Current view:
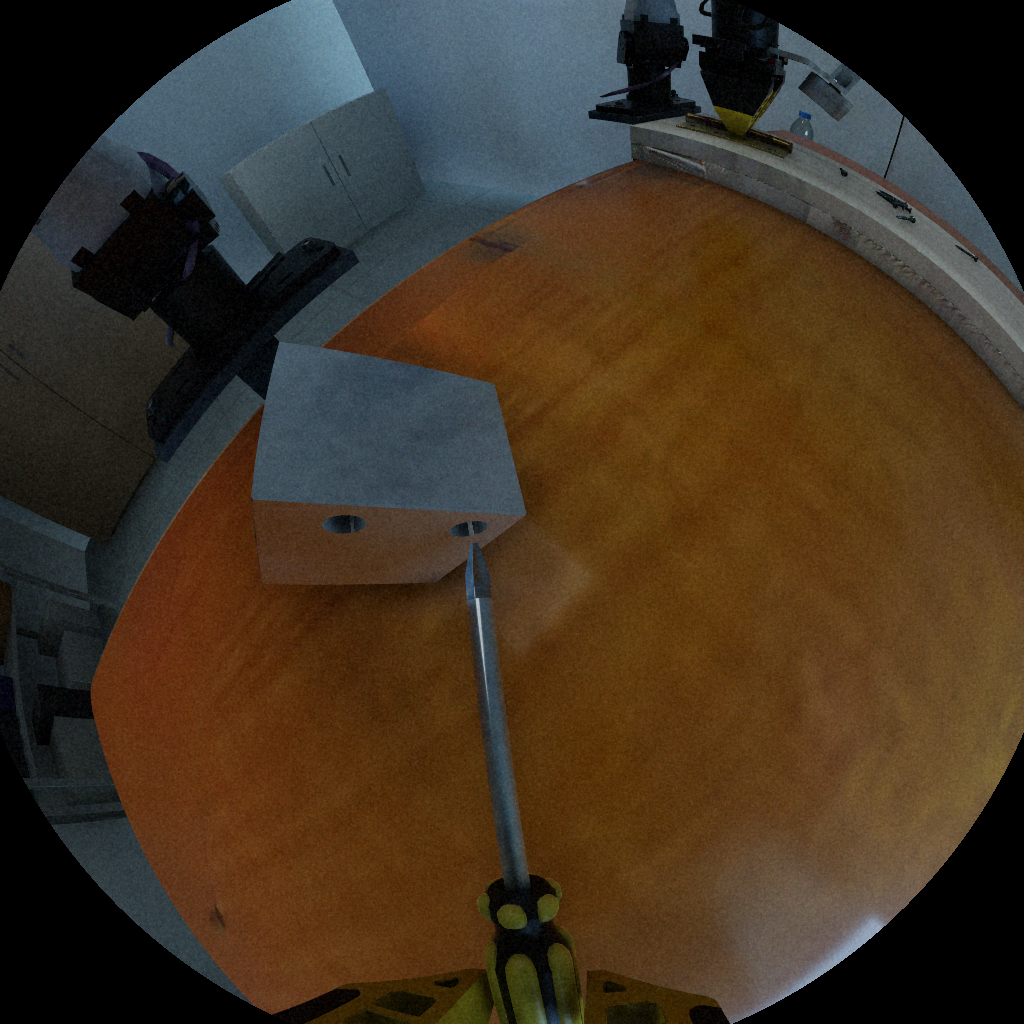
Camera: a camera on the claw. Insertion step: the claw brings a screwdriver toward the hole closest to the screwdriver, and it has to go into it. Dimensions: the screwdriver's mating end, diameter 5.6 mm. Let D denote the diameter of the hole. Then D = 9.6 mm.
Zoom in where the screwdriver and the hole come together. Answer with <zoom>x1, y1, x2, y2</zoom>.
<zoom>360, 450, 580, 670</zoom>
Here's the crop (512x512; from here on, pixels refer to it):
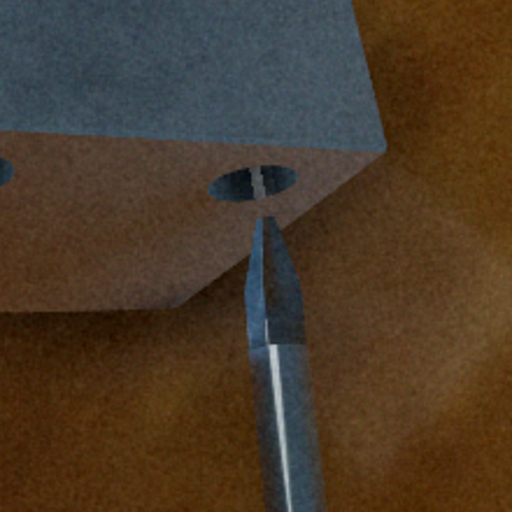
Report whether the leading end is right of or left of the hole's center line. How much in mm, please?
0.7 mm right
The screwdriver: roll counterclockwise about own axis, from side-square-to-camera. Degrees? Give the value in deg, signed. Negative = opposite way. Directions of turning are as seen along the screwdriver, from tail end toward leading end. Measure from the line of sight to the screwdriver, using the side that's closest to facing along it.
-29
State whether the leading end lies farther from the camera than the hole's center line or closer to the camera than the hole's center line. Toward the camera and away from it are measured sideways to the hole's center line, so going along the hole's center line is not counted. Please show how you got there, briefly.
Leading end at [265, 217], hole at [252, 184]
Gap along the axis ≈ 5.7 mm
Pushed straight in, it lands at [255, 164]
Its miss has a component of 18.9 px closer to the camera
Scale that way ≈ 3.59 px/mm
Offset = 18.9 / 3.59 = 5.3 mm
=> Closer
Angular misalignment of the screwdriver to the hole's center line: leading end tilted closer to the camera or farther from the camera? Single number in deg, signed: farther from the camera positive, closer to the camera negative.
0
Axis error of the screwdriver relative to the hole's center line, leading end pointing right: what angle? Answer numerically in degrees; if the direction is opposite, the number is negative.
5
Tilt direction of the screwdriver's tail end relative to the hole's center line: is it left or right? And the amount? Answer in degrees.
5° left
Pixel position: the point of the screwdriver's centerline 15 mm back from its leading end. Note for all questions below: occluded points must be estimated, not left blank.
[280, 371]
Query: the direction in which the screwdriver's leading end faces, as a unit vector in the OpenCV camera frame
[-0.12, -0.92, 0.38]
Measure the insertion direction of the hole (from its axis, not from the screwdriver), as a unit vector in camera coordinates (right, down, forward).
[-0.21, -0.90, 0.38]
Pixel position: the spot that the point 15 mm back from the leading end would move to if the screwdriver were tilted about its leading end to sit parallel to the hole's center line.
[294, 369]
